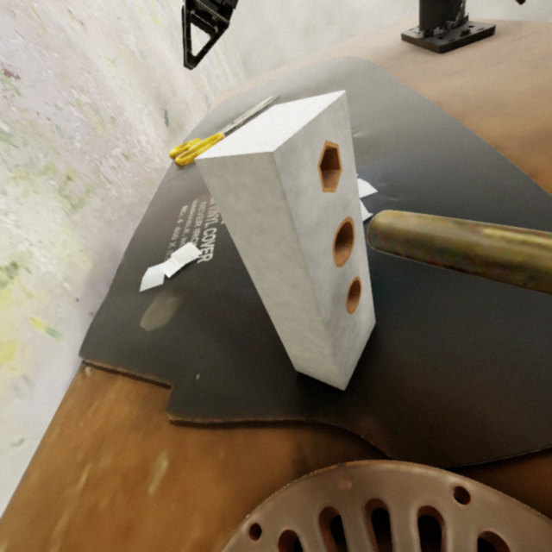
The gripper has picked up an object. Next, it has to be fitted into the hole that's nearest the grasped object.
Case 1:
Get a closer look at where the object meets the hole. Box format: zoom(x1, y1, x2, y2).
zoom(270, 70, 530, 330)
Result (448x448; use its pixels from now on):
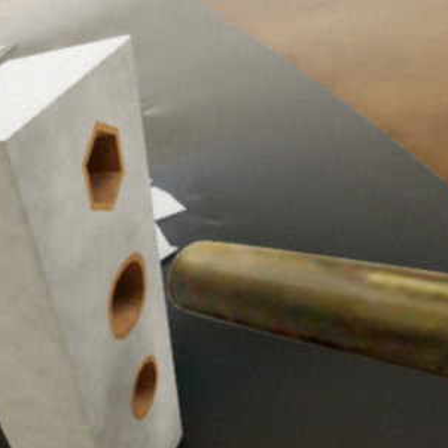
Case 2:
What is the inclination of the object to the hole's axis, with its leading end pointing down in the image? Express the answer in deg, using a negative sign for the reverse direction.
-7
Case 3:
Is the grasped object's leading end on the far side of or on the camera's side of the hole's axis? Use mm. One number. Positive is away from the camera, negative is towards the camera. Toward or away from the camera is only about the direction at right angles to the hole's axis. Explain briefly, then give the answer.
Leading end at [178, 272], hole at [128, 296]
Gap along the axis ≈ 8.9 mm
Pushed straight in, it lands at [130, 269]
Its miss has a component of 1.5 px towards the camera
Scale that way ≈ 2.19 px/mm
Offset = 1.5 / 2.19 = 0.7 mm
So: -0.7
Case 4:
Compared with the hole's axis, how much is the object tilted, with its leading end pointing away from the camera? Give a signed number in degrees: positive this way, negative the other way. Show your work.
If it were straight, the object would be seen about 72° from end-on
It's seen about 65° from end-on
Its rear end leans 72 - 65 = 7° towards the camera, so its leading end points away from the camera
So: 7
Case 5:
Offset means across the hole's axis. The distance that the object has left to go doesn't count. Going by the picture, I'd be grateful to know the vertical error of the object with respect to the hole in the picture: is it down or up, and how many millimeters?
Up, 5.0 mm
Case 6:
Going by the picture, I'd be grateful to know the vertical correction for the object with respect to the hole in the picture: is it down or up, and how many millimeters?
Down, 5.0 mm
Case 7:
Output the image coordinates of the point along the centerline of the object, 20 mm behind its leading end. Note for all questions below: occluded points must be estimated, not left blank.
[304, 297]
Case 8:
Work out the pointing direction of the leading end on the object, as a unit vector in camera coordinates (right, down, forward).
[-0.71, -0.29, 0.64]
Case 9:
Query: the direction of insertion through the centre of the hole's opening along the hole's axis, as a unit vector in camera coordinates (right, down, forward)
[-0.80, -0.17, 0.58]
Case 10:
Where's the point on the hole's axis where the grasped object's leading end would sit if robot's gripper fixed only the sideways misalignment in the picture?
[175, 301]
